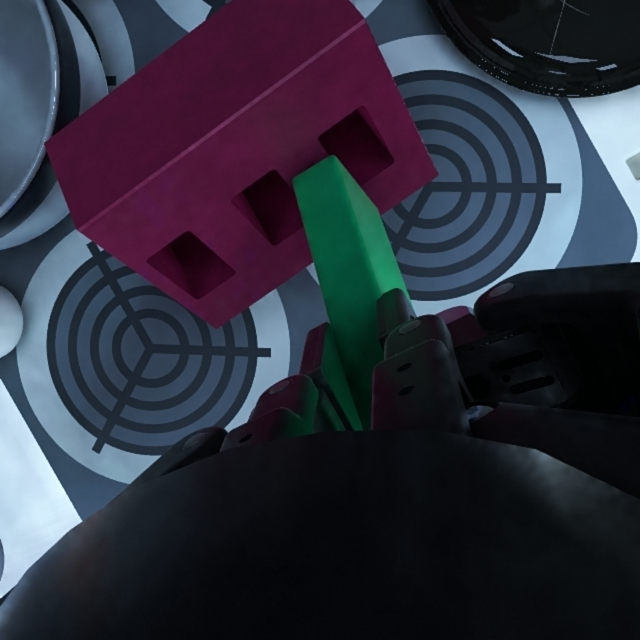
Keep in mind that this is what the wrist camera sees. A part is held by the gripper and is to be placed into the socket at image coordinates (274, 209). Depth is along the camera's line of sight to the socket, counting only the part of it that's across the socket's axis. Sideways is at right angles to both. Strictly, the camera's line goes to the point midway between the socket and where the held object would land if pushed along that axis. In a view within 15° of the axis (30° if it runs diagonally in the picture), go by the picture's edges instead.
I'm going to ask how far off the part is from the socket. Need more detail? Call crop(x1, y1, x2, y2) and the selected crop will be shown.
crop(190, 10, 510, 330)
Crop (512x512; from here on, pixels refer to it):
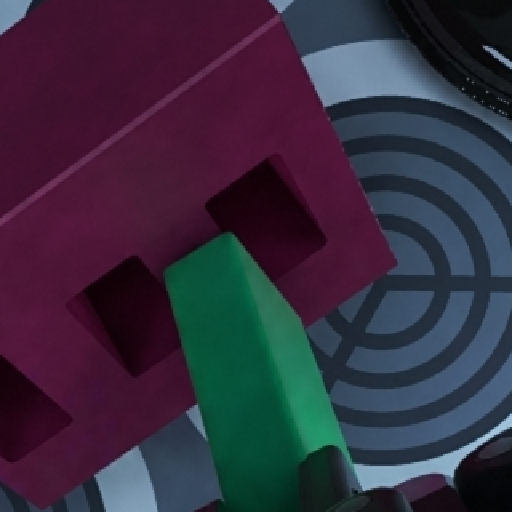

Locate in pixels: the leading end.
[233, 294]

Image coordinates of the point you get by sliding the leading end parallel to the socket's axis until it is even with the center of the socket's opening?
[218, 271]

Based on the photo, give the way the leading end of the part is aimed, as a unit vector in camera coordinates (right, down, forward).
[-0.20, -0.76, 0.61]

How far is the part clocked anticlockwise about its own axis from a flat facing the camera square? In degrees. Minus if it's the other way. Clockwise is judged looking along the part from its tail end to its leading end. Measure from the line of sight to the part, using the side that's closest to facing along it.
17.0

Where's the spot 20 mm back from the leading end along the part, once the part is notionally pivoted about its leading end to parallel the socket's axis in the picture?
[282, 368]

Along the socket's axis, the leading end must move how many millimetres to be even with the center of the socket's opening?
6.3 mm

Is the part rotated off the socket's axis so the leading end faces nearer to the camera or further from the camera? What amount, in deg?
8.9 deg further

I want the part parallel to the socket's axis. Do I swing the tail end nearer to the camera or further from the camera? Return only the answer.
Further

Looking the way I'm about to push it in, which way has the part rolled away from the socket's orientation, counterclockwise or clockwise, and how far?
Counterclockwise, 4.6°.

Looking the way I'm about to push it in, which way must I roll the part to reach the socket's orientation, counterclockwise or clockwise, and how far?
Clockwise, 4.6°.

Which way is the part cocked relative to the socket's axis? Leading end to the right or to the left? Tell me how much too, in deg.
11.3 deg right

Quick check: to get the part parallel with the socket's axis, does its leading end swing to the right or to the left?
Left

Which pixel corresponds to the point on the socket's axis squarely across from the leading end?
[148, 342]

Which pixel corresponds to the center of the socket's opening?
[134, 319]
